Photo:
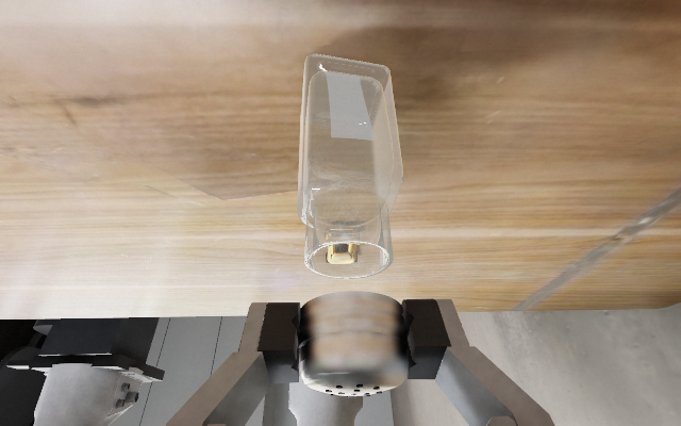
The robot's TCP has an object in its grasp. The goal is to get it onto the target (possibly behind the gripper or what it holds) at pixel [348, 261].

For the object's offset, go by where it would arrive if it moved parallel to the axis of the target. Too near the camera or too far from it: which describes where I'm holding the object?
Too far from it.
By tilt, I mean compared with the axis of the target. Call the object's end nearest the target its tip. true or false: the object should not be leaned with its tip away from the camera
true
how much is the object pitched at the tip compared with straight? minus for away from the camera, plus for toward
-5°
